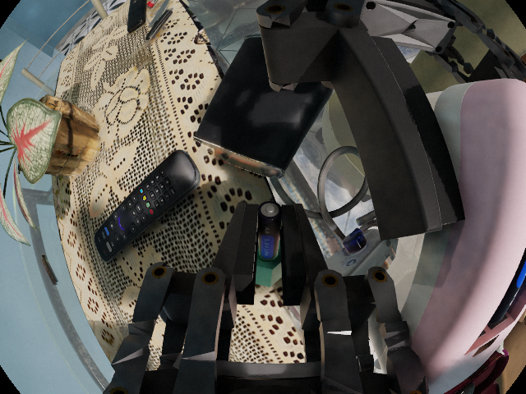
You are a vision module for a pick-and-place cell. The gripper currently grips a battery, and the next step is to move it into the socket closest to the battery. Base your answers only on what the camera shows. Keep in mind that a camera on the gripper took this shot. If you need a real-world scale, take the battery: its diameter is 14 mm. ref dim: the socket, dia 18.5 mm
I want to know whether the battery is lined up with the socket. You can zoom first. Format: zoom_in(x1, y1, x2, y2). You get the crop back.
zoom_in(220, 200, 320, 300)
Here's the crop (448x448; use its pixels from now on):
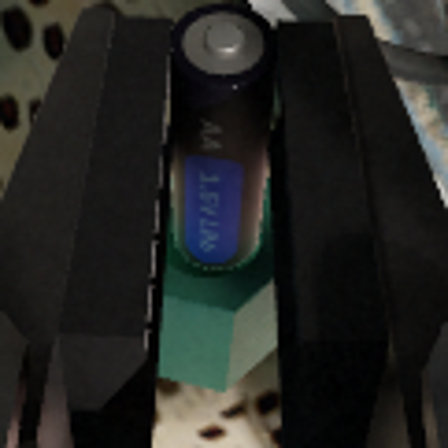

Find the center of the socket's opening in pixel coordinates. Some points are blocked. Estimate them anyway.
(207, 231)

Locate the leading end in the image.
(216, 234)

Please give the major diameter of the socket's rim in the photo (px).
110

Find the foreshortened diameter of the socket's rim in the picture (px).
90

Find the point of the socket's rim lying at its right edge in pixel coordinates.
(262, 234)

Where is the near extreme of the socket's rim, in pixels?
(203, 277)

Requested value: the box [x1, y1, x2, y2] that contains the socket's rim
[152, 187, 262, 277]

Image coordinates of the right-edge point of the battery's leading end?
(259, 236)

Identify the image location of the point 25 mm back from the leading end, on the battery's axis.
(219, 150)

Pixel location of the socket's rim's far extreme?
(210, 187)

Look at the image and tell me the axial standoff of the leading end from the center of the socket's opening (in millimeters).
2.5

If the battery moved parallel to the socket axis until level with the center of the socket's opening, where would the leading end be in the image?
(215, 242)

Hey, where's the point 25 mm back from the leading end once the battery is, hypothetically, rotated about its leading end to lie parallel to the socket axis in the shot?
(224, 136)

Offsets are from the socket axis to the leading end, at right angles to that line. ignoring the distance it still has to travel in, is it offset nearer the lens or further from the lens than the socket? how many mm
nearer the lens, 2.2 mm

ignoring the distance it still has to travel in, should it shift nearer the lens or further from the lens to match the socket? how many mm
further from the lens, 2.2 mm

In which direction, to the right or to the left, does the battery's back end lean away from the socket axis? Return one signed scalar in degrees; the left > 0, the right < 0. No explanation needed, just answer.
+1

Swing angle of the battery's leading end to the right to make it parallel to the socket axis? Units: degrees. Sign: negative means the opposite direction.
-1

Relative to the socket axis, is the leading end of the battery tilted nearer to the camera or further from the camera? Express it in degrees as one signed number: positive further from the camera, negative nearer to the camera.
+6

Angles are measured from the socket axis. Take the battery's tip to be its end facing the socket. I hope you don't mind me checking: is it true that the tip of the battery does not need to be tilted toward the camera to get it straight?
No
